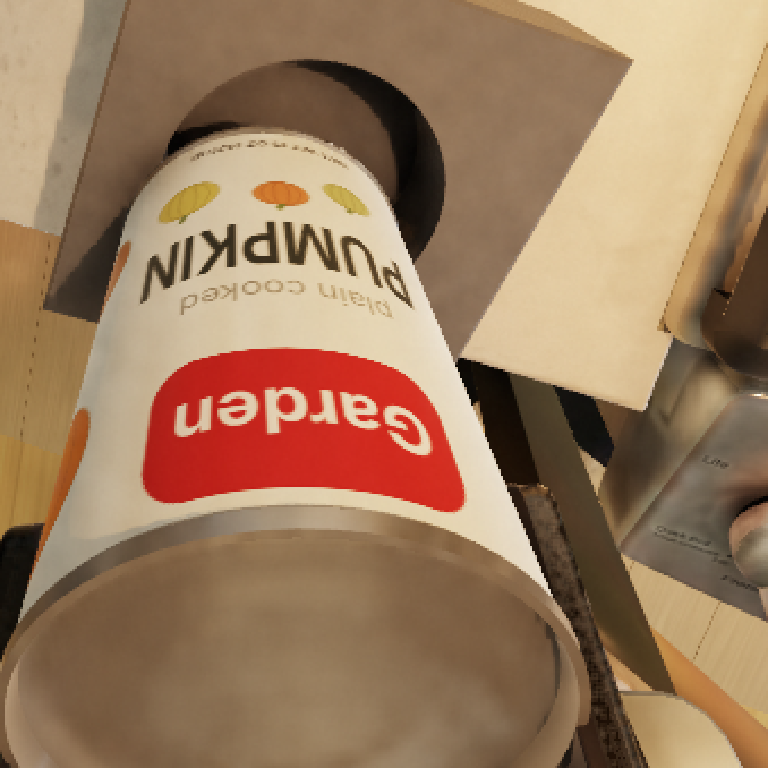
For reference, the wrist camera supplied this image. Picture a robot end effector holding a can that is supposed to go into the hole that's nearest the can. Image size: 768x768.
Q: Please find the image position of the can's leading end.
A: (258, 254)
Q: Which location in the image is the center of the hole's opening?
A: (301, 198)
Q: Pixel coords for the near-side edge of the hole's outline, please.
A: (285, 61)
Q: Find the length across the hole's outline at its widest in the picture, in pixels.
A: 288
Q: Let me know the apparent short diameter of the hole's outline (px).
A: 253
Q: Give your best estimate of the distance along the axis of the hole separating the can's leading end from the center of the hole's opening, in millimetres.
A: 2.9
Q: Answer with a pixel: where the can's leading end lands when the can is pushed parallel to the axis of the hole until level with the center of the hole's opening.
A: (258, 248)
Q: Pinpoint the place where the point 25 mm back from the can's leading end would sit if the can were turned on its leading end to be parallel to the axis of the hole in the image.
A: (263, 311)
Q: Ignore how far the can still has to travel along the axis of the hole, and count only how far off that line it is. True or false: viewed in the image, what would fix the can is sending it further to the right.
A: True
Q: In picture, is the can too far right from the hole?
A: No
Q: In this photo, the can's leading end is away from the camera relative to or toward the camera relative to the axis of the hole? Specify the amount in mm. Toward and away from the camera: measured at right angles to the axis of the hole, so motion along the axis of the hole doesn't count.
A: 13.8 mm away
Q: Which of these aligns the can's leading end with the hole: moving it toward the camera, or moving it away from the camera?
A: toward
